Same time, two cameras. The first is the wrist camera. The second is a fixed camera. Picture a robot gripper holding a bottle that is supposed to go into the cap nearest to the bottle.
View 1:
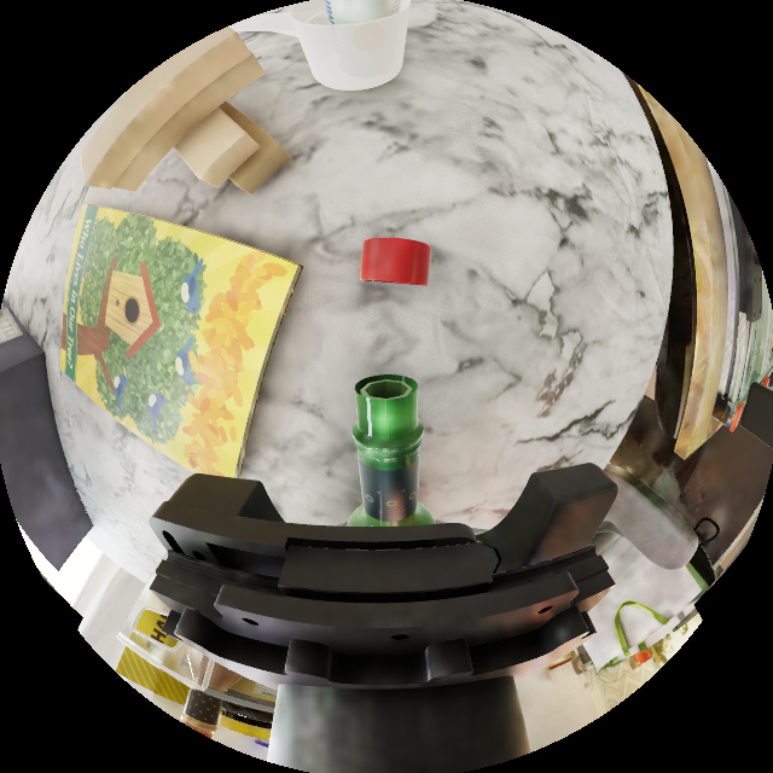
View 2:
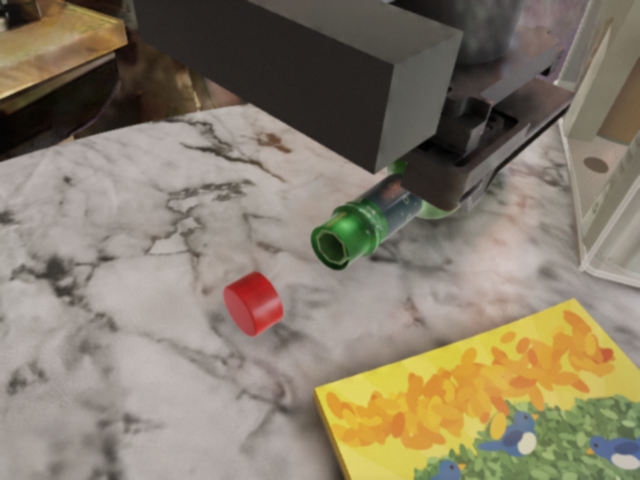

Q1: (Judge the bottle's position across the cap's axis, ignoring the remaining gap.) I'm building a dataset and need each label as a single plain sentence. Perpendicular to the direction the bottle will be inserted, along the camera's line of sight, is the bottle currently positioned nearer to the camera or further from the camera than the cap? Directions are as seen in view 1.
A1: It is positioned nearer to the camera.
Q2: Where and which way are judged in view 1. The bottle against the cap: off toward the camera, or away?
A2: toward the camera
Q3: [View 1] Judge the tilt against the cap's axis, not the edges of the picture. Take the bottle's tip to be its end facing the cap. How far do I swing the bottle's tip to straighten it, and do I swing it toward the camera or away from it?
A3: 2°, away from the camera
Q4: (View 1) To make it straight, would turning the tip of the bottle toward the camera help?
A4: No
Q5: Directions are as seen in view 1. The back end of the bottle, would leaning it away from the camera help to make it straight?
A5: No
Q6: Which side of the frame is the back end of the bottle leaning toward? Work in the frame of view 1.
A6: Right
